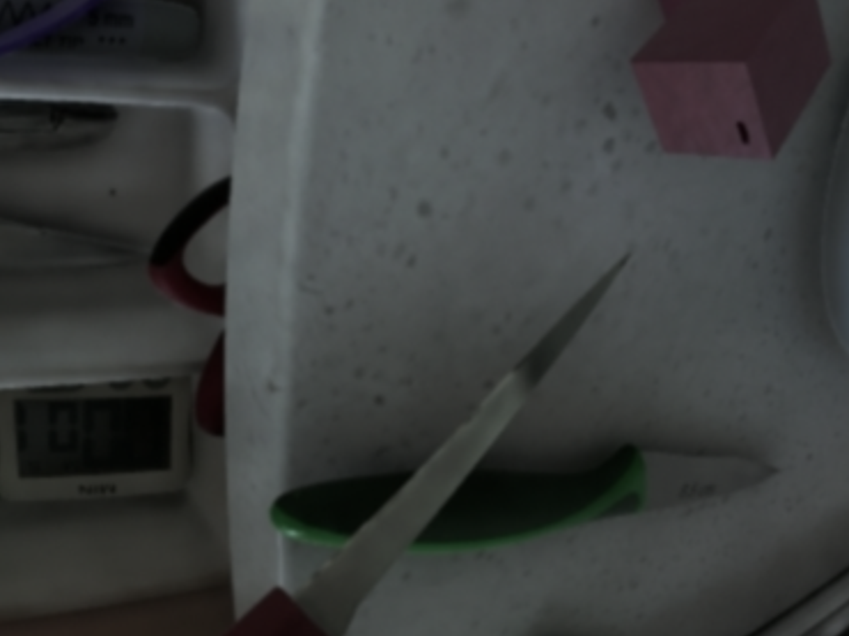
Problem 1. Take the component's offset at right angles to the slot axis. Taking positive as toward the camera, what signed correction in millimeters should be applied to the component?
+5.1 mm
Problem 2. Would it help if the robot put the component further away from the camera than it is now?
No
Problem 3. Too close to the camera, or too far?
Too far.
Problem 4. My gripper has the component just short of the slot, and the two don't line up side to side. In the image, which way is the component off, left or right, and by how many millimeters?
Left, 4.4 mm
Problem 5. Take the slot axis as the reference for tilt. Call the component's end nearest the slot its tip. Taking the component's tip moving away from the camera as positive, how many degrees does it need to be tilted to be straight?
2°
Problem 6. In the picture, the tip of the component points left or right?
right
